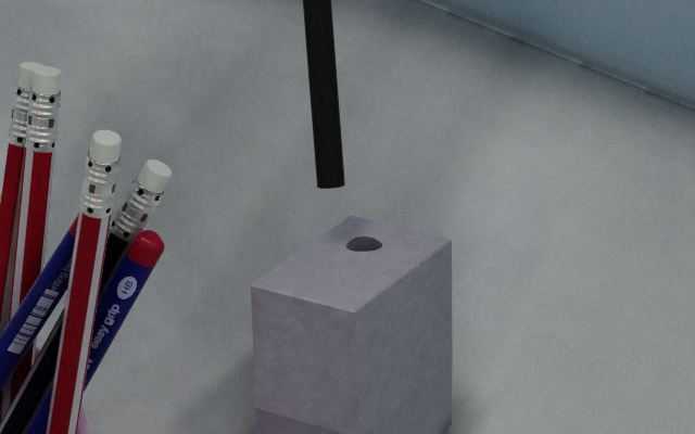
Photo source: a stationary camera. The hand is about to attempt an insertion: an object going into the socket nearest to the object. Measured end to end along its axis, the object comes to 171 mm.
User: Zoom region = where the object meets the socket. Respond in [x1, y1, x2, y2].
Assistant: [200, 70, 430, 300]
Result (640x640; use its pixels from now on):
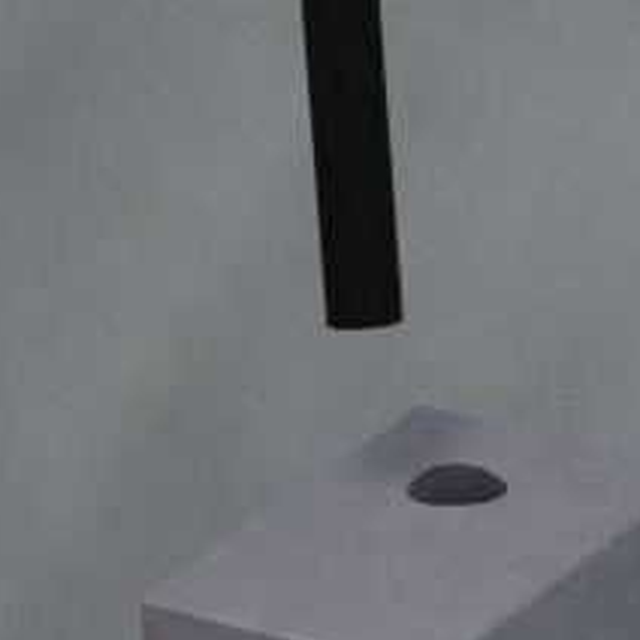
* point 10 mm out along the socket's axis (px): (454, 388)
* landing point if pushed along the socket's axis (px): (368, 490)
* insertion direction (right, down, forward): [0.02, 0.91, 0.42]
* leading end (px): (364, 319)
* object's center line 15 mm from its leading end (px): (352, 162)
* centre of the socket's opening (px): (456, 486)
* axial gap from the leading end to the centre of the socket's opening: 17.4 mm
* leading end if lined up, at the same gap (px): (453, 315)
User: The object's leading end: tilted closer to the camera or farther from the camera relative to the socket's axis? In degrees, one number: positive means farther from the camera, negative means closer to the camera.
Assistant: -9
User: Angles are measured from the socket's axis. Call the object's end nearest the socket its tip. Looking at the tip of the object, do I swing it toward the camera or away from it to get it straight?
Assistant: Away
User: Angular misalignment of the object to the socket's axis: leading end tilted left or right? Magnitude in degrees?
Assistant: 3 degrees right
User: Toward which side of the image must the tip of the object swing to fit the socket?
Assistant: Left
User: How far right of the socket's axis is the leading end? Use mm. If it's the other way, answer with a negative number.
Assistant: -8.2
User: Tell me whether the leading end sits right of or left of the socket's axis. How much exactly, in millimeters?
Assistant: 8.2 mm left
